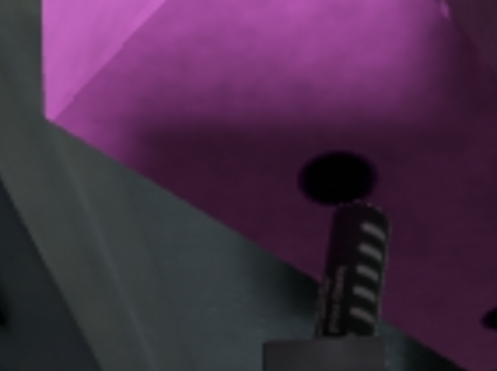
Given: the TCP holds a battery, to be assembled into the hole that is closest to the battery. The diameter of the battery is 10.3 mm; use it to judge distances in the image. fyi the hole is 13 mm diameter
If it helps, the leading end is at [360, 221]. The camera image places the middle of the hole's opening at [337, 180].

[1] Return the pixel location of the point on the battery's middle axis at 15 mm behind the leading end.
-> [348, 307]
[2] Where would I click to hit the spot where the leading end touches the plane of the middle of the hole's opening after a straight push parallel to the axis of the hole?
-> [356, 139]
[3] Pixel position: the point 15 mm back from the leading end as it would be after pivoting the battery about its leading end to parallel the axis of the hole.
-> [364, 309]
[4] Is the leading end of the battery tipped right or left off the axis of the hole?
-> Right
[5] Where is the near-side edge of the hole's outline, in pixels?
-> [336, 154]
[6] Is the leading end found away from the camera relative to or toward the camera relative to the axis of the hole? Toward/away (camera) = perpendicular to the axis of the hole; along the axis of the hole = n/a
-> Toward
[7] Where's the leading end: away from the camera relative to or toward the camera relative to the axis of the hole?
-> Toward
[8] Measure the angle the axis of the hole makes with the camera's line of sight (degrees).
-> 54°
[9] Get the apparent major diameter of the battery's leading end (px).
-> 62 px
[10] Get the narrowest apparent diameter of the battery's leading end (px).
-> 40 px
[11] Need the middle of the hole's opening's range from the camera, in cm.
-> 14.7 cm
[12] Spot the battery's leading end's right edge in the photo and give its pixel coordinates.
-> [391, 224]
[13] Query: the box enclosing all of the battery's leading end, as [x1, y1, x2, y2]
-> [330, 200, 391, 241]
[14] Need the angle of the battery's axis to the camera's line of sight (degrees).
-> 56°
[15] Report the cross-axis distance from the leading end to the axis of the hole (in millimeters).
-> 10 mm
